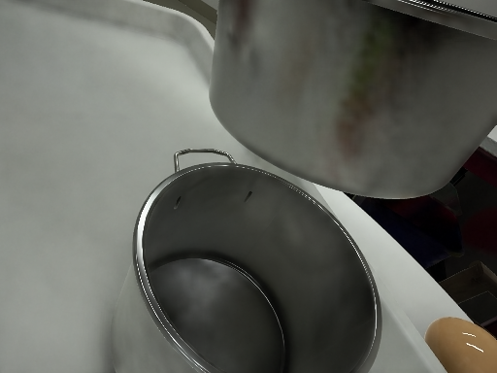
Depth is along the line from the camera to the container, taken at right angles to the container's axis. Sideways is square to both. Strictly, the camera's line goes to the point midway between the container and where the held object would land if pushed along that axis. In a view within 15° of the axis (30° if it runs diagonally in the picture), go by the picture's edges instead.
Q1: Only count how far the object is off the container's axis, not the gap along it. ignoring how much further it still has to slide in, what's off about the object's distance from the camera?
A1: it's too far
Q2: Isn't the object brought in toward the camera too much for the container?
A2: No
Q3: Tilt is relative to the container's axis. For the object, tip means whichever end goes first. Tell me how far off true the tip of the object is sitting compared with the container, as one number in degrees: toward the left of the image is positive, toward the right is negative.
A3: -12.5°
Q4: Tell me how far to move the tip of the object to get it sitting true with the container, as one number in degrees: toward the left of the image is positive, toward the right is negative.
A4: 12.5°
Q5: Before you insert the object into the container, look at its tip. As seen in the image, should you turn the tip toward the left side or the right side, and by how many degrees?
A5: The left side, 12.5 degrees
